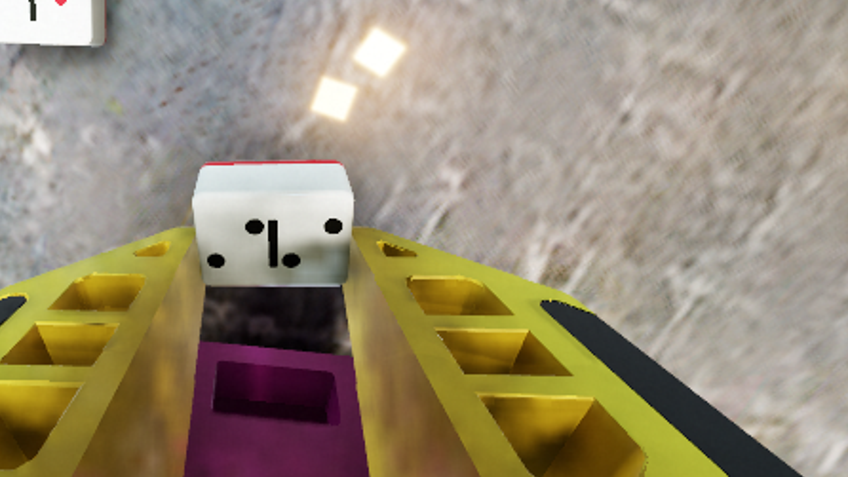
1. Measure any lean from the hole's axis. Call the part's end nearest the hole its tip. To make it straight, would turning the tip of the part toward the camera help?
Yes
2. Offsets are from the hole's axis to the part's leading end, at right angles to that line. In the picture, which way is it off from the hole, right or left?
left
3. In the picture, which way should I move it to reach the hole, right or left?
right
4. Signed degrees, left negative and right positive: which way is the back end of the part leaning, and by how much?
-7°
